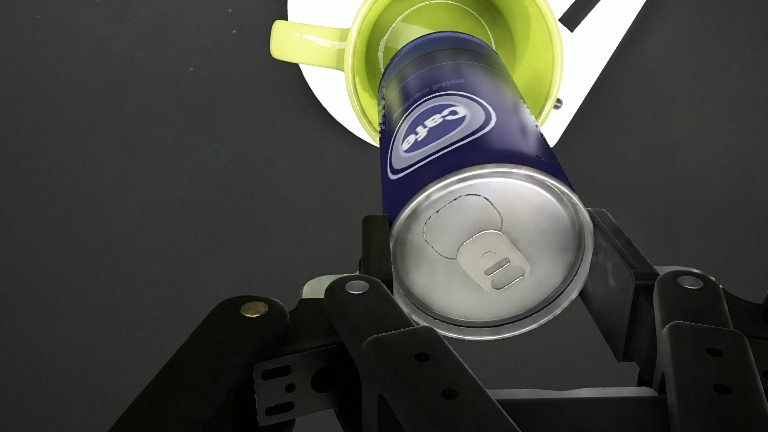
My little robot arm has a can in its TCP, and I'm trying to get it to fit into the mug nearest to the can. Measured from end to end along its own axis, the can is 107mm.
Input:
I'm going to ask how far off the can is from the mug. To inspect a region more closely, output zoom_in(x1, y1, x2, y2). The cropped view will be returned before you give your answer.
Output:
zoom_in(280, 0, 640, 360)
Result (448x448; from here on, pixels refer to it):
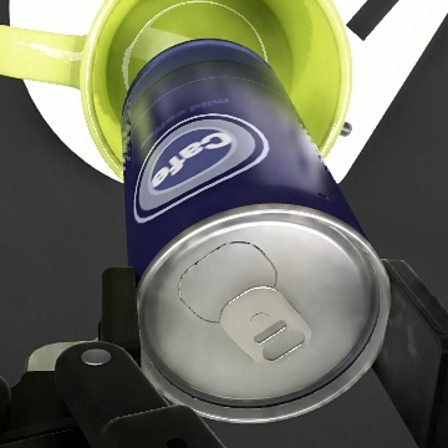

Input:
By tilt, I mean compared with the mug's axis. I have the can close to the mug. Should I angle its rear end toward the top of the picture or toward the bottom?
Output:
Top

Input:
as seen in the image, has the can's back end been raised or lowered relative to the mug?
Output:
it's been lowered.

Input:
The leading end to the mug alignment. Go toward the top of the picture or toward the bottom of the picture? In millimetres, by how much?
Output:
10 mm up

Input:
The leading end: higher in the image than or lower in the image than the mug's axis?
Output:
Lower
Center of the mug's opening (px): (216, 83)
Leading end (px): (203, 119)
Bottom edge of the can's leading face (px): (199, 193)
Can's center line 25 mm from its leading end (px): (213, 153)
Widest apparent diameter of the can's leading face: 167 px
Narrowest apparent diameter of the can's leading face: 153 px
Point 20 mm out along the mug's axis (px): (222, 86)

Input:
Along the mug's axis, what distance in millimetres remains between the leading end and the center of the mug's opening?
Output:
Hard to tell when looking along the axis: probably 4 to 32 mm. A side view would help.
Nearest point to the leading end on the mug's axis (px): (219, 85)
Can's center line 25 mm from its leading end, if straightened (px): (210, 127)
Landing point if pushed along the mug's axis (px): (201, 117)
